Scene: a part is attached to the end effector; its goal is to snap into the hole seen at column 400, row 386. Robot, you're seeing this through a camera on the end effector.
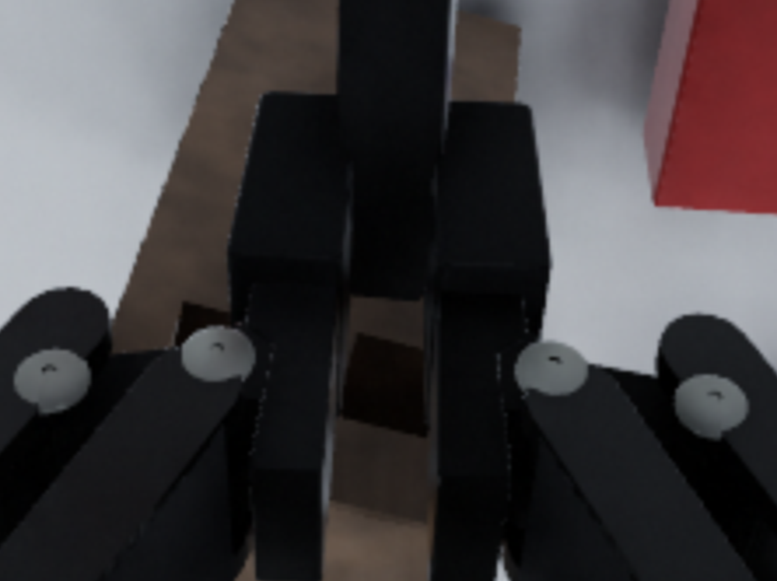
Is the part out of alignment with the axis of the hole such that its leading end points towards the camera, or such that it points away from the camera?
Towards
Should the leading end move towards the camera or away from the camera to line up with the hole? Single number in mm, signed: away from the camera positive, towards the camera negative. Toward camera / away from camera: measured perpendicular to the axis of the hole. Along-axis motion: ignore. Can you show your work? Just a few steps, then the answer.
Leading end at [387, 278], hole at [400, 386]
Gap along the axis ≈ 19.4 mm
Pushed straight in, it lands at [337, 423]
Its miss has a component of 57.1 px towards the camera
Scale that way ≈ 8.57 px/mm
Offset = 57.1 / 8.57 = 6.7 mm
Answer: 6.7
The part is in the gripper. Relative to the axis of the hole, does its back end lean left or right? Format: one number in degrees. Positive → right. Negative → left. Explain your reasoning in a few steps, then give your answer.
Leading end at [387, 278]
20 mm back along its center line: [396, 69]
If it were straight, that would be at [451, 95]
The difference has a component of 61.2 px left
At about 13.46 px/mm, that's 61.2 / 13.46 = 4.5 mm
Its back end leans asin(4.5 / 20) = 13° that way, so its leading end points right
Answer: -13
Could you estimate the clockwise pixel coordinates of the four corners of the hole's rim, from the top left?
[354, 331], [458, 357], [449, 444], [338, 416]
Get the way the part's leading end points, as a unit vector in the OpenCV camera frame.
[-0.05, 0.86, 0.51]
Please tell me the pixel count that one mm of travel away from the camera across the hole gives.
8.2
